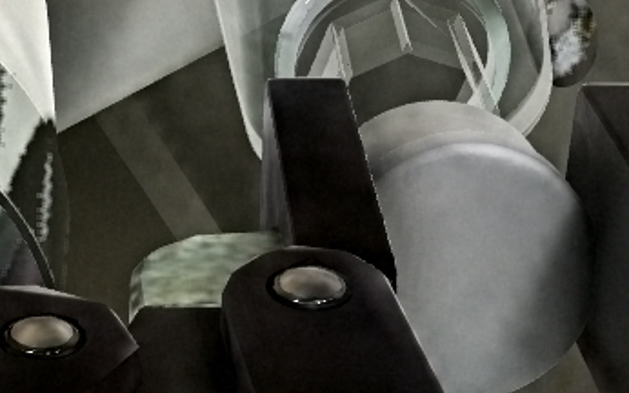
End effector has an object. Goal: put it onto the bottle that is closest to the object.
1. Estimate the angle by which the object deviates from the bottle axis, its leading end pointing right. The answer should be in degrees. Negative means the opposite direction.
-6

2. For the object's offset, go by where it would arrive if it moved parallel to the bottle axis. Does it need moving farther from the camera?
No.

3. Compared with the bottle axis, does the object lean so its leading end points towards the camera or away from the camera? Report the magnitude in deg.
Away, 14°

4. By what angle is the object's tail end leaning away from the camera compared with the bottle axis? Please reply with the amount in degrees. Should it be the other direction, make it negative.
-14
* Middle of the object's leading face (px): (429, 219)
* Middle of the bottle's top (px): (406, 123)
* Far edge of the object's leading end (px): (459, 328)
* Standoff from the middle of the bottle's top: 10.6 mm
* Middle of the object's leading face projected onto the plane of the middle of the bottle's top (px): (416, 164)
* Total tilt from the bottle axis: 15°
